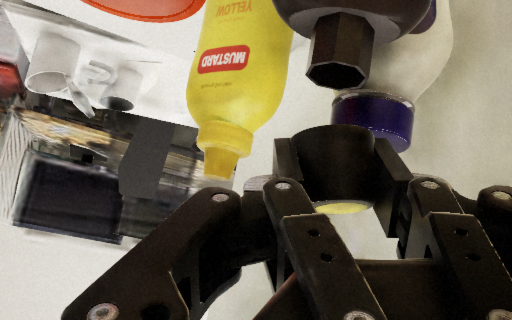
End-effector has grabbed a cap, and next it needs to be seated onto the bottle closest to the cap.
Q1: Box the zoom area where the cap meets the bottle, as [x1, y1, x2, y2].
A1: [170, 0, 460, 290]
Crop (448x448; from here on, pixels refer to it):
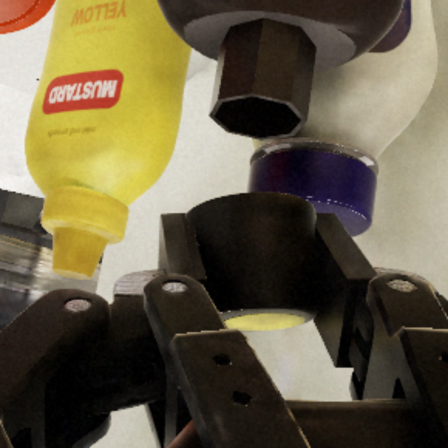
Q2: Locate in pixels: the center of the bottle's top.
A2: (257, 118)
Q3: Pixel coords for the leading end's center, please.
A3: (248, 216)
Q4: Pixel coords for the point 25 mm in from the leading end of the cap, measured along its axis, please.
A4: (255, 315)
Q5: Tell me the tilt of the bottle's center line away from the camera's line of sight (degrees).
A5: 63°
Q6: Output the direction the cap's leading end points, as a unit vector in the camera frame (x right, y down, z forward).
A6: [-0.01, -0.95, 0.31]
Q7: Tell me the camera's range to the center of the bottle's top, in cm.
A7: 19.2 cm
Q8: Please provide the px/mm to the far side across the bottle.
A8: 1.7
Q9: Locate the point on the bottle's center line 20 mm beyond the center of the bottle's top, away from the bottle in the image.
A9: (246, 186)
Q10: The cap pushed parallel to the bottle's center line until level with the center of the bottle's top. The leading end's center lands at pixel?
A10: (264, 104)
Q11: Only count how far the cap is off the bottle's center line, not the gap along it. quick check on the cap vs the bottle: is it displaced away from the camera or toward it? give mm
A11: toward the camera, 8.2 mm
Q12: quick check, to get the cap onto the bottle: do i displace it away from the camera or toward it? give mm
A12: away from the camera, 8.2 mm
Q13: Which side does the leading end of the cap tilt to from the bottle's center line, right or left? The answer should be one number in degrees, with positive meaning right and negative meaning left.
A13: -11
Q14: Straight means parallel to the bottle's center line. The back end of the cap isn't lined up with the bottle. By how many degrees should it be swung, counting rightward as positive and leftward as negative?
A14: -11°
